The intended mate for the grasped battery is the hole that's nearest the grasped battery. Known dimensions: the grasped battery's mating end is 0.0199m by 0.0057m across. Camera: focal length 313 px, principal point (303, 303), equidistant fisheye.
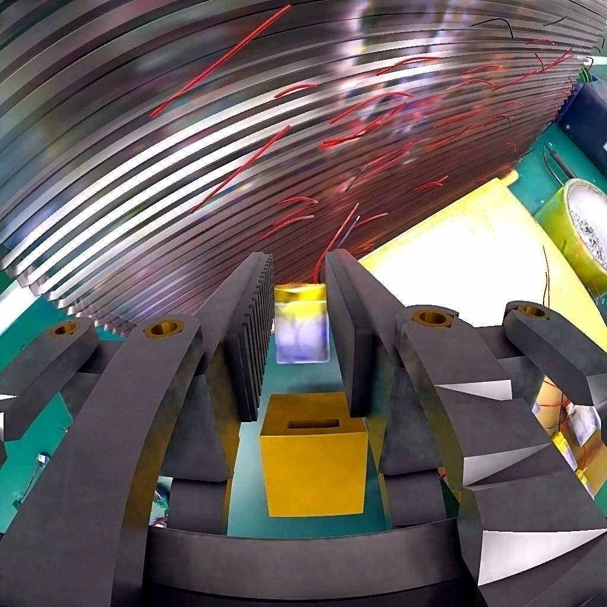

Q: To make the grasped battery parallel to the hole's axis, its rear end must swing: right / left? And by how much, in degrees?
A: 0°

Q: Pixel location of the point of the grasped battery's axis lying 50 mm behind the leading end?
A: (297, 227)

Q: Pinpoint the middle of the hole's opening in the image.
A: (313, 424)

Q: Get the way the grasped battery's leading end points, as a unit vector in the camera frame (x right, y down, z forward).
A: [0.04, 0.99, 0.11]

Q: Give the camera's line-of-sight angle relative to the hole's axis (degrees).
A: 61°

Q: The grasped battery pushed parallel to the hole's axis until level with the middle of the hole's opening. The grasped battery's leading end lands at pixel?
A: (305, 426)

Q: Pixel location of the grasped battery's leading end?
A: (302, 361)

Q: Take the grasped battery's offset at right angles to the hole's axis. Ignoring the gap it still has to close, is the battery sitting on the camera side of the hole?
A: Yes

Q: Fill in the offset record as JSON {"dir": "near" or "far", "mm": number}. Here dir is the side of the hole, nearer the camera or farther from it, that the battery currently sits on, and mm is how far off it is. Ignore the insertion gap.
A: {"dir": "near", "mm": 1.7}

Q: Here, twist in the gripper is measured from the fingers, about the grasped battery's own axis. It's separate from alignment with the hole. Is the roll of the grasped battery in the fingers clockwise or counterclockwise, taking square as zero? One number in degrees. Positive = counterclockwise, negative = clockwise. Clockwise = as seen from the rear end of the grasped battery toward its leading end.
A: -2

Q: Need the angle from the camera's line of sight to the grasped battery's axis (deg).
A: 73°

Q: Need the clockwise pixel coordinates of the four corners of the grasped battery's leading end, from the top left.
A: (277, 360), (328, 358), (329, 362), (276, 364)
